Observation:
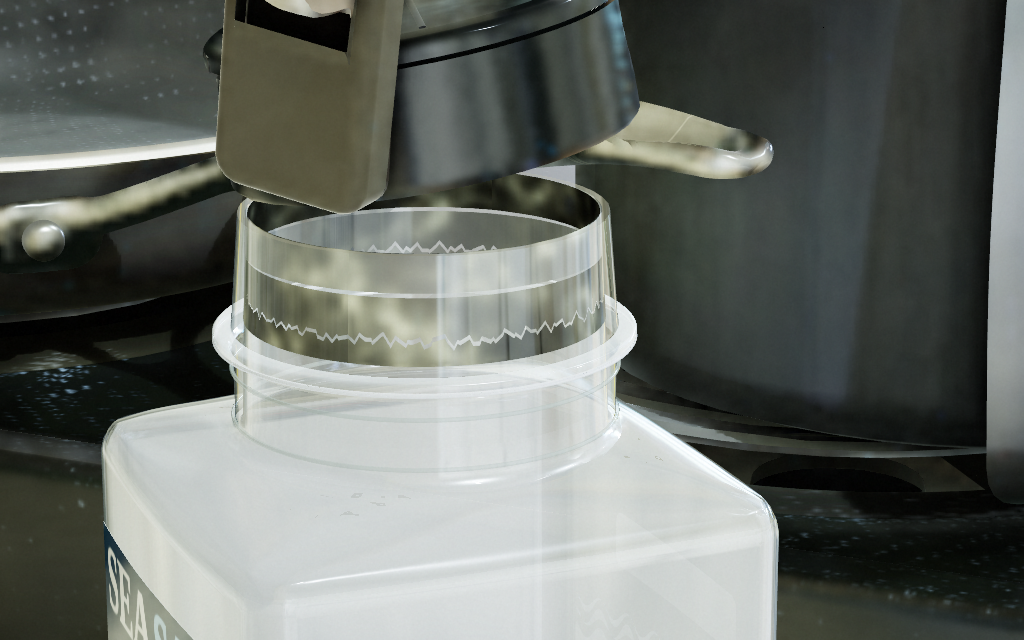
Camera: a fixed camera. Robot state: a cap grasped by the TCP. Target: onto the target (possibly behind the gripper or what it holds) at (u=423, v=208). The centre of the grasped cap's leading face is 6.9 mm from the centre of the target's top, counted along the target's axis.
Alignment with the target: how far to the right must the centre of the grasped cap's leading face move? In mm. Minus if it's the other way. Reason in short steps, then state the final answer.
Lower end at (435, 145), target at (423, 208)
Gap along the axis ≈ 6.9 mm
Pushed straight on, it lands at (436, 196)
Its miss has a component of 12.6 px to the right
Scale that way ≈ 7.63 px/mm
Offset = 12.6 / 7.63 = 1.7 mm
Answer: -1.7

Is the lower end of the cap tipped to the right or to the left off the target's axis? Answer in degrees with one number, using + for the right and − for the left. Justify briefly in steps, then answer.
Lower end at (435, 145)
10 mm back along its center line: (421, 71)
If it were straight, that would be at (435, 70)
The difference has a component of 13.9 px to the left
At about 7.66 px/mm, that's 13.9 / 7.66 = 1.8 mm
Its back end leans asin(1.8 / 10) = 10° that way, so its lower end points to the right
Answer: 10

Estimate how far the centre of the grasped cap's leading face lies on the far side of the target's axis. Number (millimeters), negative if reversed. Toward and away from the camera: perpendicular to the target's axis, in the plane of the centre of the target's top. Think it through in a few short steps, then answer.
Lower end at (435, 145), target at (423, 208)
Gap along the axis ≈ 6.9 mm
Pushed straight on, it lands at (436, 196)
Its miss has a component of 12.0 px further from the camera
Scale that way ≈ 1.83 px/mm
Offset = 12.0 / 1.83 = 6.6 mm
Answer: 6.6
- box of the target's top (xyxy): [236, 166, 609, 256]
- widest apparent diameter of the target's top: 374 px
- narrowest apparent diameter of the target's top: 90 px
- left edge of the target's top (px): (234, 210)
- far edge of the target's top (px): (423, 165)
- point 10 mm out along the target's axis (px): (423, 133)
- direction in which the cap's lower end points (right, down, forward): [0.18, 0.95, 0.27]
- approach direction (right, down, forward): [0.00, 0.96, 0.28]
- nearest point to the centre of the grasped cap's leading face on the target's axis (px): (423, 156)
